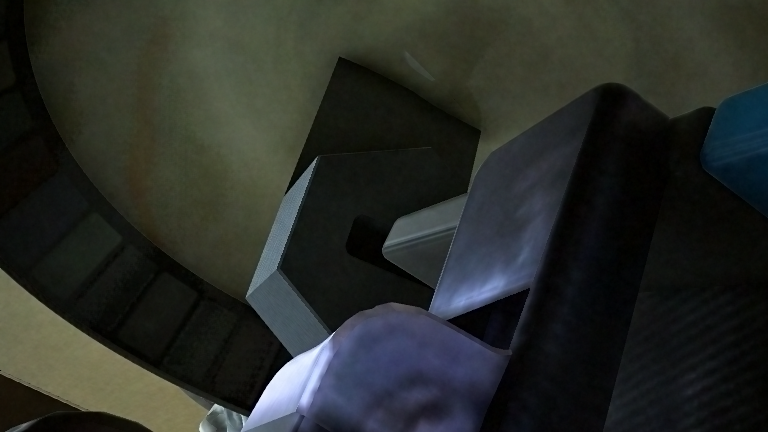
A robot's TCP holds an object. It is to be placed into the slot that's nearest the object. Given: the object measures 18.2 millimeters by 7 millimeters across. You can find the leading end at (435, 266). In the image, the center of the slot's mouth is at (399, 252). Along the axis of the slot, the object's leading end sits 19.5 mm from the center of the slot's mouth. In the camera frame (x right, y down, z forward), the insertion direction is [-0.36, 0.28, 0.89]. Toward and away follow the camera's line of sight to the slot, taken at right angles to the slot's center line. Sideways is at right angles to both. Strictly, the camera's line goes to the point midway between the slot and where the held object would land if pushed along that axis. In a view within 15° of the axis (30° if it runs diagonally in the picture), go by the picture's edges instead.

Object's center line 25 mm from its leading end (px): (530, 245)
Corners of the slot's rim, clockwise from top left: (356, 211), (453, 253), (441, 293), (343, 252)
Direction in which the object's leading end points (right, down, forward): [-0.40, 0.16, 0.90]
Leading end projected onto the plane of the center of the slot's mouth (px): (387, 292)
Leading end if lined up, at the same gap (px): (448, 221)

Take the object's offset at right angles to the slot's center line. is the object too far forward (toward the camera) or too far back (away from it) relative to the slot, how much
too far forward, 5.9 mm

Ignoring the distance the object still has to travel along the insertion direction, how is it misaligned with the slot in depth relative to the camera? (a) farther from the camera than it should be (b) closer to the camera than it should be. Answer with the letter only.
b

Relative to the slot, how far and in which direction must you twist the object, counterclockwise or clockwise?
Twist it 7.3° counterclockwise.

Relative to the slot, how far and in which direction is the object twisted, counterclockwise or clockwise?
It's twisted 7.3° clockwise.

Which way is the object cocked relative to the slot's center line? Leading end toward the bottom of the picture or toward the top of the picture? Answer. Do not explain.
Up

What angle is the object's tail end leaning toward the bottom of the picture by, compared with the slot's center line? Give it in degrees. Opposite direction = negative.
7.6
